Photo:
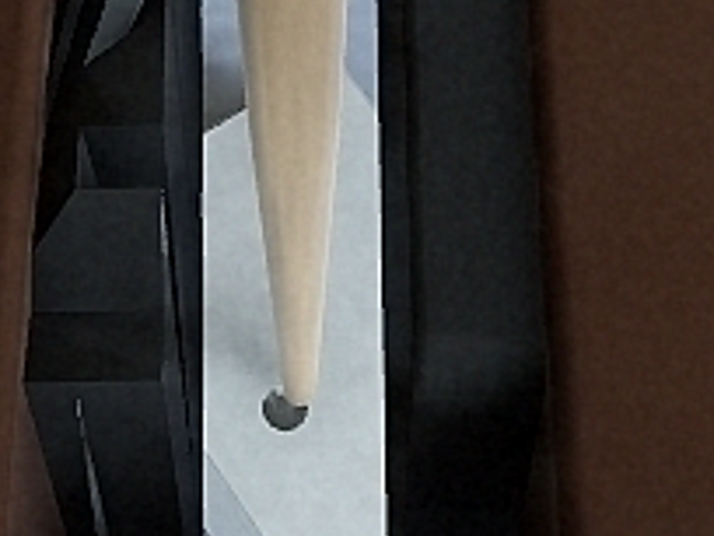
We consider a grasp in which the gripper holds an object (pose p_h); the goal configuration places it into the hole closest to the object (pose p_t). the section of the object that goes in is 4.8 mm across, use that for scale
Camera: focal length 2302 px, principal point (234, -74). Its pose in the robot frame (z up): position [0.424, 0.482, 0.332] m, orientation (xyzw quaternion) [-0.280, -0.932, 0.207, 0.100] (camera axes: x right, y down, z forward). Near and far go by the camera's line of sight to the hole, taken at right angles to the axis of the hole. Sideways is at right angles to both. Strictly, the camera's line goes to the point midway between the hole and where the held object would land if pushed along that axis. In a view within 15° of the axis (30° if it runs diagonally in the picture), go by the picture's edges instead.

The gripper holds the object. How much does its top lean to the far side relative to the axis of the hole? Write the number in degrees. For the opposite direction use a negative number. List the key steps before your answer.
If it were straight, the object would be seen about 16° from end-on
It's seen about 9° from end-on
Its top leans 16 - 9 = 7° to the near side, so its leading end points to the far side
Answer: -7

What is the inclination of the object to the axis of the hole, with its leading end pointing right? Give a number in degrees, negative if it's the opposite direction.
3

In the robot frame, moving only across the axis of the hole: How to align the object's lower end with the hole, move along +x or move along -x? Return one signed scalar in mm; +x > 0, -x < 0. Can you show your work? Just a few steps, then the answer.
Move right ≈ -1.0 mm, along [-0.58, 0.81, 0.00]
Move to the far side ≈ -2.1 mm, along [-0.81, -0.58, 0.00]
x: -1.0 × -0.58 + -2.1 × -0.81 = 2.3 mm
Answer: 2.3

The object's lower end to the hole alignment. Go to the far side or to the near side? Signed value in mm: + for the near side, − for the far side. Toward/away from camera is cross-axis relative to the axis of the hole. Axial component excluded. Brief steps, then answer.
Leading end at (299, 390), hole at (285, 408)
Gap along the axis ≈ 3.3 mm
Pushed straight in, it lands at (297, 396)
Its miss has a component of 15.5 px to the far side
Scale that way ≈ 7.44 px/mm
Offset = 15.5 / 7.44 = 2.1 mm
Answer: 2.1

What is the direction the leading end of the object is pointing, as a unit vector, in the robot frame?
[-0.14, -0.03, -0.99]

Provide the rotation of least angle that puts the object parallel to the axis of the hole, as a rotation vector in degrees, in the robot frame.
[2, -8, 0]
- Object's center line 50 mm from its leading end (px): (298, 318)
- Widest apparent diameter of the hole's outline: 46 px
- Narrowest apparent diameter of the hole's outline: 44 px
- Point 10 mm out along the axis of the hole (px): (292, 388)
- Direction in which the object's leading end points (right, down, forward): [0.03, 0.35, 0.94]
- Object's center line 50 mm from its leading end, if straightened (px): (342, 272)
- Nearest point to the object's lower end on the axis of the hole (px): (287, 402)
